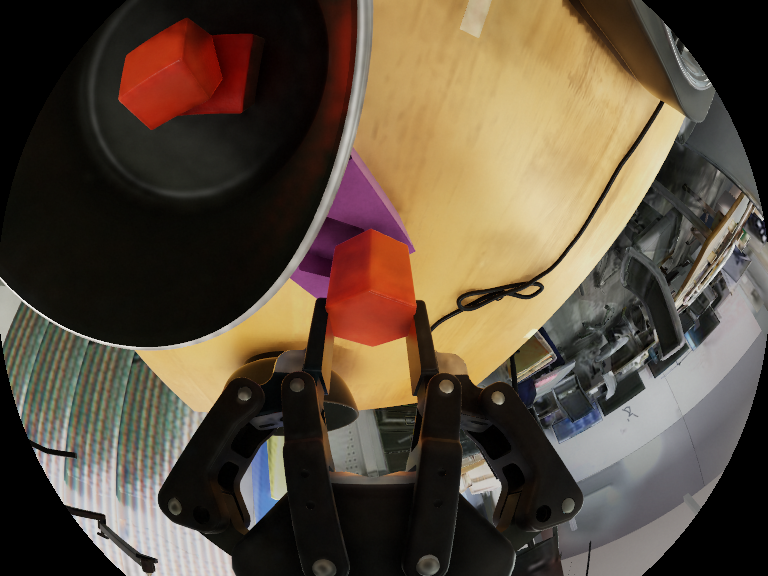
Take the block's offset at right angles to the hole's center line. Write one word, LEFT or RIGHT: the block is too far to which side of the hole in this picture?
RIGHT
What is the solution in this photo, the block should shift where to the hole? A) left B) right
A
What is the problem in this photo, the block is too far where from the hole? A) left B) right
B
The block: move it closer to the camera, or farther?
Closer
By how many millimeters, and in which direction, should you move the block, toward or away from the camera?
5.6 mm toward the camera
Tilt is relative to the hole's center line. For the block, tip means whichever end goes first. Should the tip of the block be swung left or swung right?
It should be swung left.
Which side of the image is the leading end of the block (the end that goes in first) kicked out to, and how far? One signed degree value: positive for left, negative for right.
-10.2°
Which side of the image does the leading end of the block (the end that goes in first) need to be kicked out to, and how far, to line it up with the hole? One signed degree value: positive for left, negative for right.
10.2°
